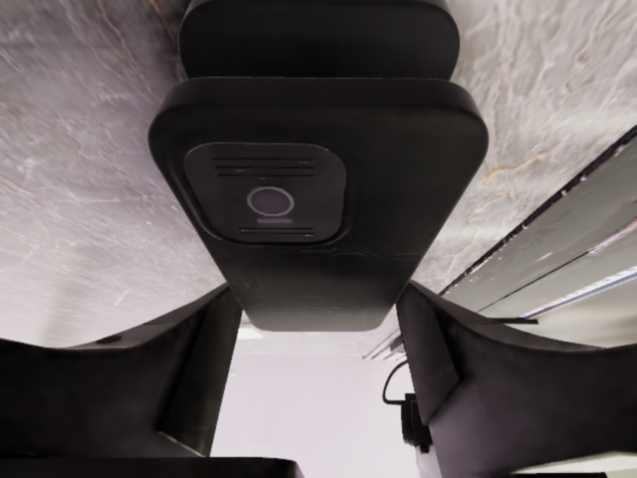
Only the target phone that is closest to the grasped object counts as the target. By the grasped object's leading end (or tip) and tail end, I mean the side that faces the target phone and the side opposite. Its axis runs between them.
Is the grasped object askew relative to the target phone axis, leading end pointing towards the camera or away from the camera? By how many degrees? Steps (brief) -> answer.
Leading end at (317, 254)
10 mm back along its center line: (317, 276)
If it were straight, that would be at (317, 277)
The difference has a component of 0.5 px towards the camera
At about 0.93 px/mm, that's 0.5 / 0.93 = 0.5 mm
Its tail end leans asin(0.5 / 10) = 3° that way, so its leading end points away from the camera
=> 3° away
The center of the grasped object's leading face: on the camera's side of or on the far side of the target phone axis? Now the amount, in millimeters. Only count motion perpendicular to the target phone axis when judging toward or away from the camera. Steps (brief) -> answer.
Leading end at (317, 254), target phone at (318, 202)
Gap along the axis ≈ 24.7 mm
Pushed straight on, it lands at (317, 206)
Its miss has a component of 4.0 px away from the camera
Scale that way ≈ 1.29 px/mm
Offset = 4.0 / 1.29 = 3.1 mm
=> 3.1 mm to the far side
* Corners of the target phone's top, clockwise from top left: (162, 11), (476, 14), (372, 269), (262, 268)
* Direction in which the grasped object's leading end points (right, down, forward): [0.00, -0.84, 0.54]
